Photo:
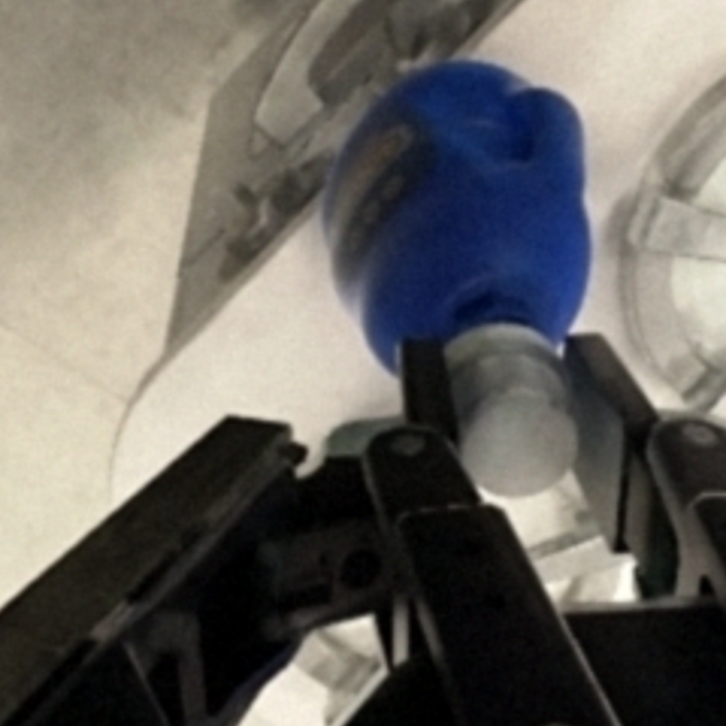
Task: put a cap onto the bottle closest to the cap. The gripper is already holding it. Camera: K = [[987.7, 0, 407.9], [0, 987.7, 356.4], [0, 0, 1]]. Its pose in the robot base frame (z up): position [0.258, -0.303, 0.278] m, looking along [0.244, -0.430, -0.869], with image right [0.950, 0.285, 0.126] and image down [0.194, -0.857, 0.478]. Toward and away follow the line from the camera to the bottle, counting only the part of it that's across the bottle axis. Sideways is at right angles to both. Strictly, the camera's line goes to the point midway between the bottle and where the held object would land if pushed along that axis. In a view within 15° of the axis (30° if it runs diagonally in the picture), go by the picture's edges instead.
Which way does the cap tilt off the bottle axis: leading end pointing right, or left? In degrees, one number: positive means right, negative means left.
1

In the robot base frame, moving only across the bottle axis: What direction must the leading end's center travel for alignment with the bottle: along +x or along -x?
+x

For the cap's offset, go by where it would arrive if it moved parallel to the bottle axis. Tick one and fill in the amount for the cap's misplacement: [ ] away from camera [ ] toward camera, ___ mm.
Toward camera, 3.8 mm

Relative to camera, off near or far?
Near

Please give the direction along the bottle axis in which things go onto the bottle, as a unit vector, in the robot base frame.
[0.00, 0.00, -1.00]

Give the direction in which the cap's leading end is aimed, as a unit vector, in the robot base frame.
[0.07, -0.07, -0.99]

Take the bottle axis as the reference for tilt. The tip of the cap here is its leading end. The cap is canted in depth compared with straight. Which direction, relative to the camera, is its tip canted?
Away from the camera

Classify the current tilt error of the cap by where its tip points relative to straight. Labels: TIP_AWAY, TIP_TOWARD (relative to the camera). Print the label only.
TIP_AWAY
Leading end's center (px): (496, 385)
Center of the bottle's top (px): (498, 351)
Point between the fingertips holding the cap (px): (499, 386)
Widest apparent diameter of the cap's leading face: 138 px
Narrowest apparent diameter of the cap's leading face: 122 px
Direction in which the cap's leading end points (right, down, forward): [-0.08, -0.40, 0.91]
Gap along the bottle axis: 17.0 mm
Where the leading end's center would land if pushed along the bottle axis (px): (478, 341)
